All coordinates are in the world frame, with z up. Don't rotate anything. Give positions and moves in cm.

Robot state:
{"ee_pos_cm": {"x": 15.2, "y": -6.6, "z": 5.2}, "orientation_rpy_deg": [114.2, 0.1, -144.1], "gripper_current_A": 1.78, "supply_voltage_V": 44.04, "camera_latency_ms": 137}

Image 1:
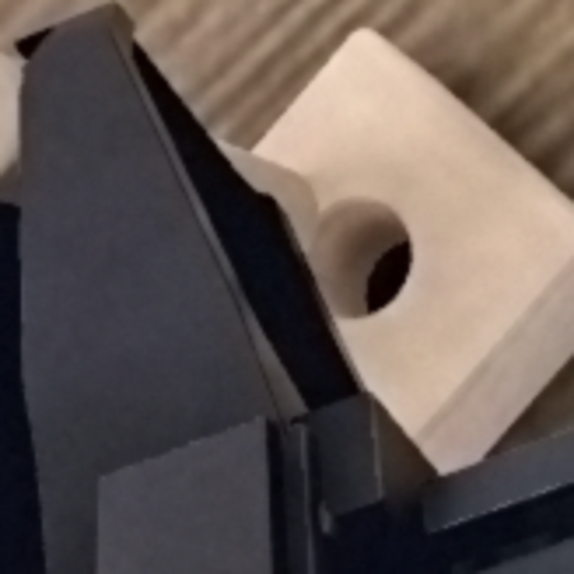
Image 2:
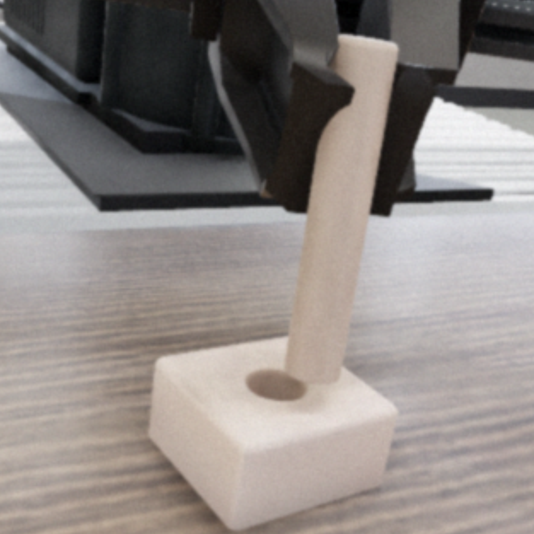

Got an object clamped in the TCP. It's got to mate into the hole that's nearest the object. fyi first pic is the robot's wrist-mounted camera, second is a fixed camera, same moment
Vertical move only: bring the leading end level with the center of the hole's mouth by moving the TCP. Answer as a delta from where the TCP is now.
{"x": 0.0, "y": 0.0, "z": -0.5}
